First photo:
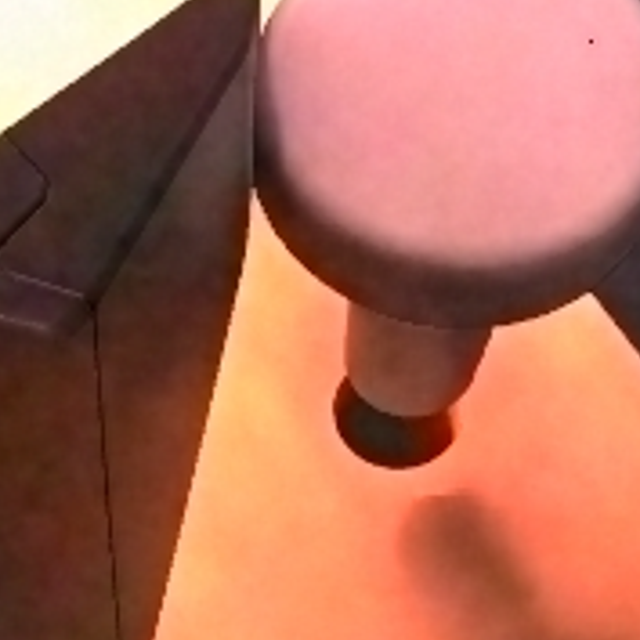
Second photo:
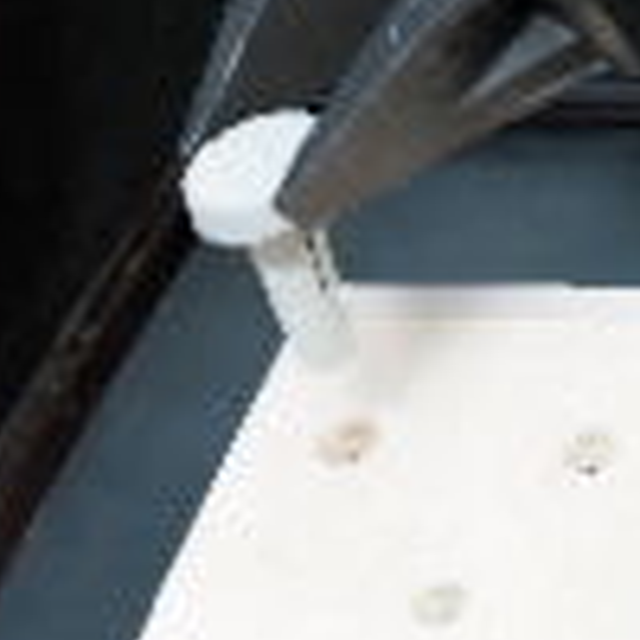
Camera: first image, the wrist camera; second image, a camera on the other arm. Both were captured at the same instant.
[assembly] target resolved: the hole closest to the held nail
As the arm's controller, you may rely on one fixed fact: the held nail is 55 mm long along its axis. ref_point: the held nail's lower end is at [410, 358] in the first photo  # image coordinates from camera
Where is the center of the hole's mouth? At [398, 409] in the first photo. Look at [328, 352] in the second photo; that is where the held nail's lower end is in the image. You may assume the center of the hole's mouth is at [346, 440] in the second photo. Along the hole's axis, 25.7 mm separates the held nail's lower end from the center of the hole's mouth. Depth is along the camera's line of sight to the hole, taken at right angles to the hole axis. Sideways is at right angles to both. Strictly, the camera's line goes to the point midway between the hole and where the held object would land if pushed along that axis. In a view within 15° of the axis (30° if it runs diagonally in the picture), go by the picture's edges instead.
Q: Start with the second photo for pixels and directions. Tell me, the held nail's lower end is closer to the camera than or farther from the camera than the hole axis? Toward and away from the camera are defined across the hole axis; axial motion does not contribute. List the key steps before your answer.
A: The second photo: lower end at [328, 352], hole at [346, 440]
The first photo: lower end at [410, 358], hole at [398, 409]
Let g be the gap along the axis, d the offset away from the second photo's camera, and s the offset to the right in the second photo
s ≈ 2.9 mm
In the second photo it looks 20.1 mm out along the axis: 0.76 g + 0.65 d = 20.1
In the first photo it looks 0.1 mm across the axis (right is positive): 0.97 d - 0.25 s = 0.1
Solving: g = 25.7 mm, d = 0.9 mm
Answer: Farther
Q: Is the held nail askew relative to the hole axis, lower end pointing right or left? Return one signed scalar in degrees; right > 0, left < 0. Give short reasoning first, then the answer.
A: Lower end at [328, 352]
50 mm back along its center line: [263, 175]
If it were straight, that would be at [268, 173]
The difference has a component of 5.0 px left
At about 4.91 px/mm, that's 5.0 / 4.91 = 1.0 mm
Its upper end leans asin(1.0 / 50) = 1° that way, so its lower end points right
Answer: 1
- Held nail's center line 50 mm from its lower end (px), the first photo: [463, 110]
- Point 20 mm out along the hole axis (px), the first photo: [410, 351]
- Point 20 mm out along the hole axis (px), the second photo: [323, 377]
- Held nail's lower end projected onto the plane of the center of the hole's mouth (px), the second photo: [356, 433]
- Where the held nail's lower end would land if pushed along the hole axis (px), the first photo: [394, 432]
